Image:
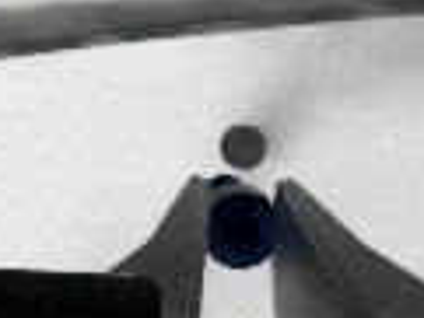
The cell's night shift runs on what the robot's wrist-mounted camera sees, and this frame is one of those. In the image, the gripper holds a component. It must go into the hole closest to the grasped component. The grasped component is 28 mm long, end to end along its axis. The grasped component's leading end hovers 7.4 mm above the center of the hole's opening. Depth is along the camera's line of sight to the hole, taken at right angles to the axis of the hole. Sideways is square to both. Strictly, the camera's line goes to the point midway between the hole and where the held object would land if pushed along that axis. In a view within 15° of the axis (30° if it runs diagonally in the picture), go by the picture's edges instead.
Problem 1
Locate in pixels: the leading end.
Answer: (223, 195)

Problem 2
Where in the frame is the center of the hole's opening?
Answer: (243, 147)

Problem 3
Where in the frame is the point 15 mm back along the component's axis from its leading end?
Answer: (232, 213)

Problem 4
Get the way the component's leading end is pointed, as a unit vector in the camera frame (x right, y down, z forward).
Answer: [-0.17, -0.20, 0.97]

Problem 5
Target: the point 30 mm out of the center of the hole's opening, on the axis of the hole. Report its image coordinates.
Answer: (224, 198)

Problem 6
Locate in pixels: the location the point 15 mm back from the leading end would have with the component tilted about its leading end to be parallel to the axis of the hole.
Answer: (213, 223)

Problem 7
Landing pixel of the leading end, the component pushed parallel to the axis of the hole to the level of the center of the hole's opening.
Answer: (228, 182)

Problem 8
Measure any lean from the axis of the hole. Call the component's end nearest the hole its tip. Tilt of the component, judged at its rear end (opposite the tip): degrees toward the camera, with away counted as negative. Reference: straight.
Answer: 11°

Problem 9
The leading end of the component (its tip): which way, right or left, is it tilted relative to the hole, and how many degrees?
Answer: Left, 10°

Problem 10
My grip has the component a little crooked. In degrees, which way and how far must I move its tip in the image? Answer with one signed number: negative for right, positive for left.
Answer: -10°

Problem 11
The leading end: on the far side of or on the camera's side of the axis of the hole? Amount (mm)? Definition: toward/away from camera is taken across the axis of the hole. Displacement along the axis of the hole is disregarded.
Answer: 8 mm to the far side

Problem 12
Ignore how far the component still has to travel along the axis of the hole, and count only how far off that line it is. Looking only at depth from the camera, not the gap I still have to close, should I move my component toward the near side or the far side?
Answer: Toward the near side.

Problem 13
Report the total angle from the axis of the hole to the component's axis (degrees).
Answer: 15
